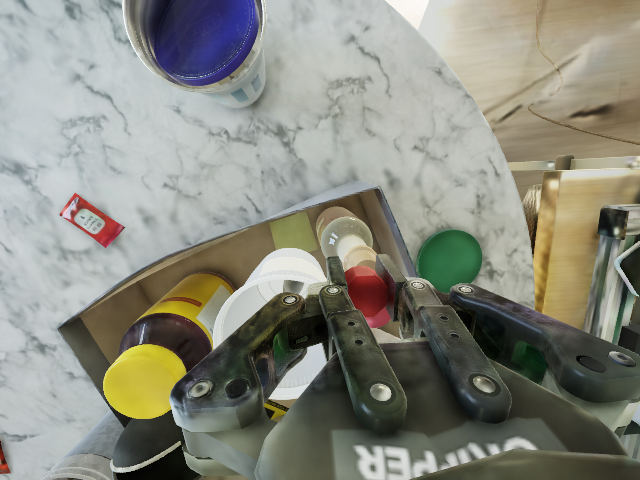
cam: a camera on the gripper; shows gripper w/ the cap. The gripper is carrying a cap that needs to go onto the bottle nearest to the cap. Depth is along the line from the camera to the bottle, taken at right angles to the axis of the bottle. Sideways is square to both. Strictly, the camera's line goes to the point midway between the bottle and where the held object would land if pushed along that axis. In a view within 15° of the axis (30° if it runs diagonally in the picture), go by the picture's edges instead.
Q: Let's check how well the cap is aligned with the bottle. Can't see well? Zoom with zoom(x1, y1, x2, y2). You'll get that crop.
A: zoom(280, 200, 400, 320)
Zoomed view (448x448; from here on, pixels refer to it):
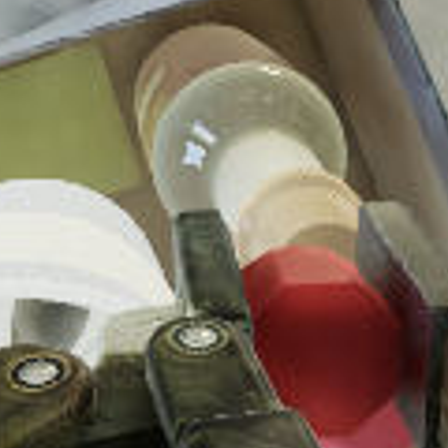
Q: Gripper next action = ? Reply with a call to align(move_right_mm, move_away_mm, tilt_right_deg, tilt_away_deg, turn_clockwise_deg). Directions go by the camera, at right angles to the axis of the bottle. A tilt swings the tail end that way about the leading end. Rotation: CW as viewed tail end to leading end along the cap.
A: align(8.0, 7.5, 1, -1, 0)
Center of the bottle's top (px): (325, 270)
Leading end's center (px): (297, 320)
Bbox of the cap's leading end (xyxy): [218, 244, 376, 394]
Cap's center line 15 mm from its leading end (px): (318, 363)
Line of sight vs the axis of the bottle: 23 deg
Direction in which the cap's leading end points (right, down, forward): [-0.06, -0.23, 0.97]
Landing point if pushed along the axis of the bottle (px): (264, 259)
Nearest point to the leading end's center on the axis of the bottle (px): (367, 332)
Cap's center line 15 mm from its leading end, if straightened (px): (319, 362)
